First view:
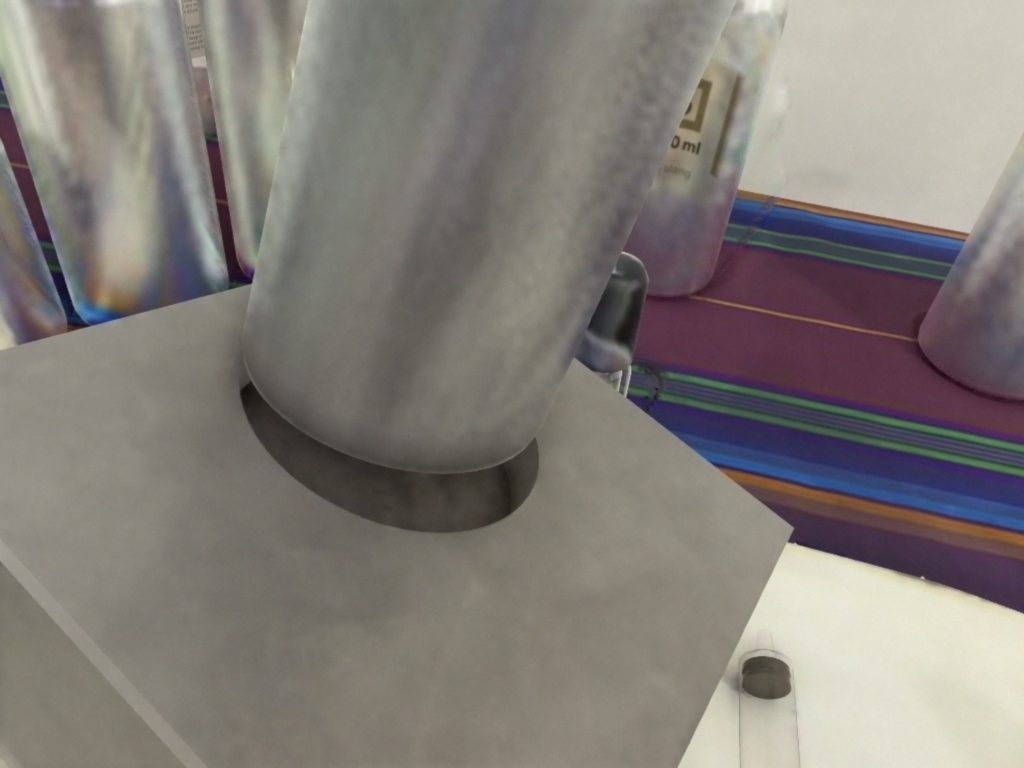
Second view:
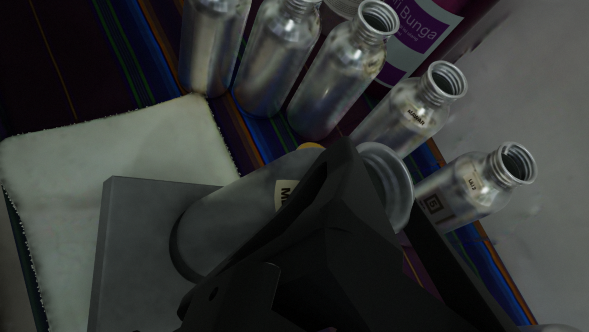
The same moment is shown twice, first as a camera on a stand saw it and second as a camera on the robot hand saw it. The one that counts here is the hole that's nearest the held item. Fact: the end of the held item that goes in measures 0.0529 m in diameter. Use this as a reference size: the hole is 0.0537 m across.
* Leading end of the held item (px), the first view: (398,375)
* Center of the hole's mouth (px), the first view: (399,409)
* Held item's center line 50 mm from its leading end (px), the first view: (488,93)
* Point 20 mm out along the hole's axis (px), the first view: (442,319)
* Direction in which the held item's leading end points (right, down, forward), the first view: [-0.33, 0.80, 0.50]
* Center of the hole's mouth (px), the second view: (209,242)
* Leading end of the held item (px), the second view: (215,236)
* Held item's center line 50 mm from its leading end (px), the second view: (250,225)
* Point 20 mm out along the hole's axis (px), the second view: (222,243)
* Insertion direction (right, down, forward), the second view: [-0.55, 0.15, 0.82]
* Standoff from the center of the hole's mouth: 3.6 mm
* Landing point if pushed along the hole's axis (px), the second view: (213,236)
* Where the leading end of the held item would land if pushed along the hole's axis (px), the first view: (391,391)
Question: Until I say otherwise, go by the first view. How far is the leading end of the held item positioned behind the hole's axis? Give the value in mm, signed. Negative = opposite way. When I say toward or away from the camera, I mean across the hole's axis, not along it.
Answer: 3.7
